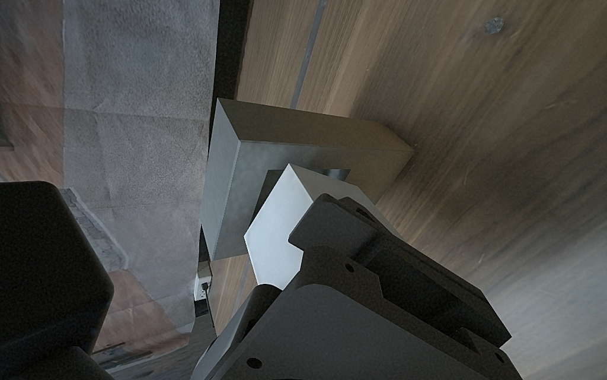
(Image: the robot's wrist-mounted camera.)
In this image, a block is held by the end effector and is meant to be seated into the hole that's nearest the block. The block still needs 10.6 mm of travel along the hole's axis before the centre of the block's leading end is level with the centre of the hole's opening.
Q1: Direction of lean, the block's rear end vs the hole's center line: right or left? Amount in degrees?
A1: Left, 1°
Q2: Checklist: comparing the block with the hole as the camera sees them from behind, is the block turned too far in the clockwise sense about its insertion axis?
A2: Yes
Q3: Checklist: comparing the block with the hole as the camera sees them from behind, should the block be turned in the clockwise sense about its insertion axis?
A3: No
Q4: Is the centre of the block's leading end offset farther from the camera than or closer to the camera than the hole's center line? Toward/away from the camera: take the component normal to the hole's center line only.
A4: Closer
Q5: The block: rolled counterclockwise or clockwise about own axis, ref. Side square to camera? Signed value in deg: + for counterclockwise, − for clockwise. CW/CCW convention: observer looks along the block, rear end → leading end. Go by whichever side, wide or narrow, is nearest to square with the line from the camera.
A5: 36
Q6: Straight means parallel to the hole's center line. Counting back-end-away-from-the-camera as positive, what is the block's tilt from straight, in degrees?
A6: -7 degrees
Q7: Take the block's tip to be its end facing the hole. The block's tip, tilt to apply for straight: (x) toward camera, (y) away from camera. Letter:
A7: x
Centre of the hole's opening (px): [297, 204]
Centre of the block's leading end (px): [303, 210]
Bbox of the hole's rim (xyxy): [244, 169, 351, 239]
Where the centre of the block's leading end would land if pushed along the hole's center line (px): [296, 200]
